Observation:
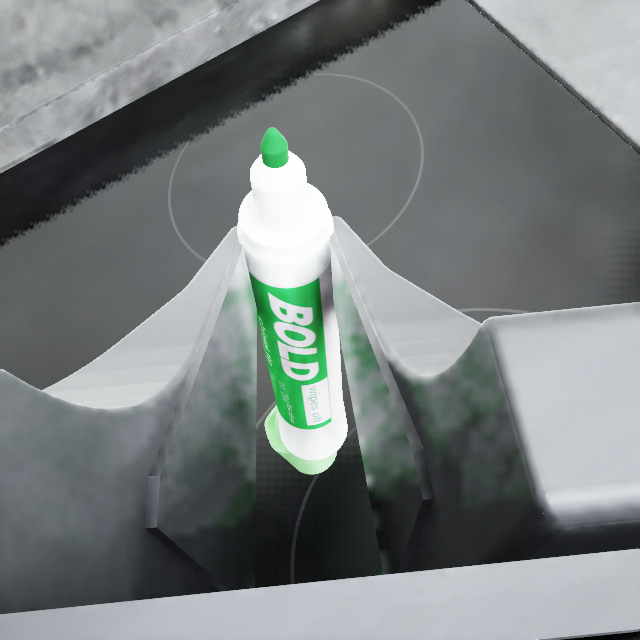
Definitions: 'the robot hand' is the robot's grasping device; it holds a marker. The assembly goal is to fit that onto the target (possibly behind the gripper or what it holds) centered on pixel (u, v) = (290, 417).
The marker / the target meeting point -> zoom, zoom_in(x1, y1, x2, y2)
zoom_in(210, 330, 380, 500)
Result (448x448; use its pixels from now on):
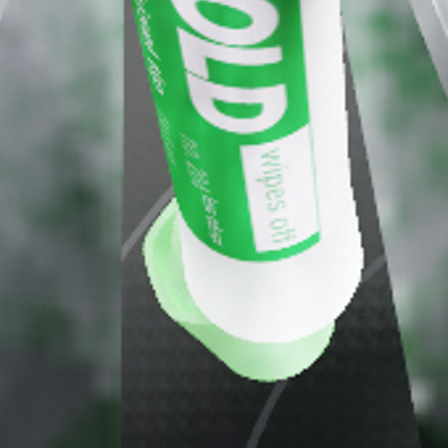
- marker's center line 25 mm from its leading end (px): [258, 153]
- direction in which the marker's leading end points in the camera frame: [0.05, 0.53, 0.85]
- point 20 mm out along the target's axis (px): [161, 154]
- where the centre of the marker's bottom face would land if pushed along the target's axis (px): [280, 271]
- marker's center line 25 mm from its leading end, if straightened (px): [212, 162]

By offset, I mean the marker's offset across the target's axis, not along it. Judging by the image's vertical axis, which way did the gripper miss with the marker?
Down

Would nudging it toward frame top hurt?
No

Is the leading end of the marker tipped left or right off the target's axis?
left

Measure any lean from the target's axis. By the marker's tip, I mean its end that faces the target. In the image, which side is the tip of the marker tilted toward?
Left

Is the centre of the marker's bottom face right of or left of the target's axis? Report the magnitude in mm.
7.7 mm right

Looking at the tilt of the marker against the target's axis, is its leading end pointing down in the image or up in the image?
down
